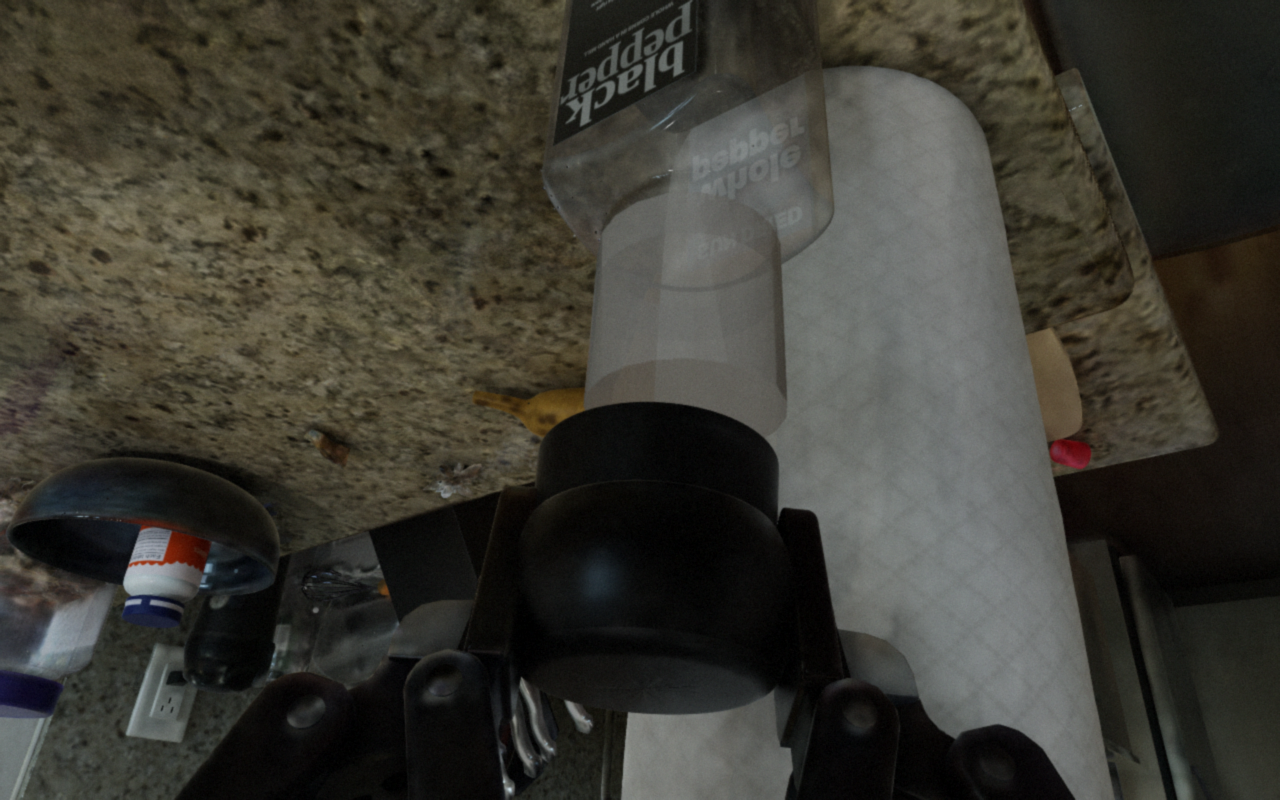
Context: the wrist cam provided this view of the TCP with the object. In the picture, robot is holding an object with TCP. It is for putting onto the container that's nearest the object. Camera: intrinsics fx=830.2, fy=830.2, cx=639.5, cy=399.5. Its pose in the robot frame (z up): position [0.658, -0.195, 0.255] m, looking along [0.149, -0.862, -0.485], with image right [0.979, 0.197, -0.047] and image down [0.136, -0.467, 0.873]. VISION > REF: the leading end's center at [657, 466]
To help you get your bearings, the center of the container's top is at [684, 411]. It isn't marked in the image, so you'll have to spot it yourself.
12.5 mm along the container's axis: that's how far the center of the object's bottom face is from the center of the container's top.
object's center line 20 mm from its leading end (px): [651, 560]
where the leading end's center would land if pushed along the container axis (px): [660, 410]
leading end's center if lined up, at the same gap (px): [683, 467]
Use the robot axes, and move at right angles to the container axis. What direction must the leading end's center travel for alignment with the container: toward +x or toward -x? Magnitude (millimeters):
5 mm +x
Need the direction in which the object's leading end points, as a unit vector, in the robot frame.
[0.03, -0.07, -1.00]
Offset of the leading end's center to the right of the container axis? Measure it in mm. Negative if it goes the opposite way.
-5
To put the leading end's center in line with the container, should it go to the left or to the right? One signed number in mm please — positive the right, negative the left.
5
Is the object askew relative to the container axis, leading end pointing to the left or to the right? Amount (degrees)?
1 deg right
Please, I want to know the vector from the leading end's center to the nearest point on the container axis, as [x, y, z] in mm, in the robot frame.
[5.0, 1.0, 0.0]
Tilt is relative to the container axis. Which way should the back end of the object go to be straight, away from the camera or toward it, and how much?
Away from the camera, 4 degrees.
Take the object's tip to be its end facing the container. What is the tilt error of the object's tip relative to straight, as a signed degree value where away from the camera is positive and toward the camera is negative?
+4°
